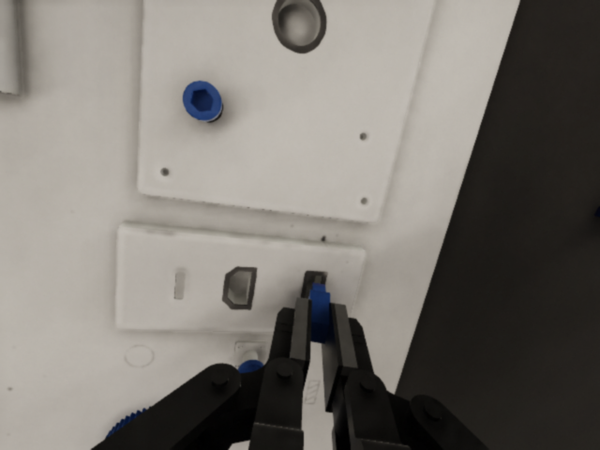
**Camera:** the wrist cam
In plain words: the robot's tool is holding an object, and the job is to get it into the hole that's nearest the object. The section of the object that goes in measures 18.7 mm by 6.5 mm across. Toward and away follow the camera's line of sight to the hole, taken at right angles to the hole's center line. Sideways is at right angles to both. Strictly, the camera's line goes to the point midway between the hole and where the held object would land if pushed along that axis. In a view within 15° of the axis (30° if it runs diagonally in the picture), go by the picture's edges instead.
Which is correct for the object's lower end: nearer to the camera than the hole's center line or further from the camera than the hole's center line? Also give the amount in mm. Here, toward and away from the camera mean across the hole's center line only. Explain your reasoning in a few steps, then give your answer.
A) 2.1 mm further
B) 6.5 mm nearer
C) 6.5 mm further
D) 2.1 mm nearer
Leading end at [315, 299], hole at [312, 292]
Gap along the axis ≈ 3.9 mm
Pushed straight in, it lands at [313, 295]
Its miss has a component of 3.4 px further from the camera
Scale that way ≈ 1.65 px/mm
Offset = 3.4 / 1.65 = 2.1 mm
=> A
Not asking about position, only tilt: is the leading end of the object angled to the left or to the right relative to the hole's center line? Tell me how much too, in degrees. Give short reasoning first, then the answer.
Leading end at [315, 299]
20 mm back along its center line: [316, 323]
If it were straight, that would be at [326, 323]
The difference has a component of 9.4 px to the left
At about 2.26 px/mm, that's 9.4 / 2.26 = 4.2 mm
Its tail end leans asin(4.2 / 20) = 12° that way, so its leading end points to the right
=> 12° right
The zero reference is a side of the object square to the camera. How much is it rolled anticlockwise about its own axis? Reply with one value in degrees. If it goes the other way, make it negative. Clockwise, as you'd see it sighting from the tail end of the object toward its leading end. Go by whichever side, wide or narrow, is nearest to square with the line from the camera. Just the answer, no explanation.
-13
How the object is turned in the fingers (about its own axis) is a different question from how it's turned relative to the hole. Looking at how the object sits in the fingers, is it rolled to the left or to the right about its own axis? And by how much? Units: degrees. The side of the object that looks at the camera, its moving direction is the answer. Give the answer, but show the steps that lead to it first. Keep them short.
Across its leading end, its midline runs from [309, 298] to [321, 300]
Square in the fingers, that would run from [309, 298] to [321, 300]
So it's rolled about 0°
=> 0°
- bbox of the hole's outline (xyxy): [302, 274, 323, 309]
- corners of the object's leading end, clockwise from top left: [312, 282], [325, 284], [318, 316], [306, 314]
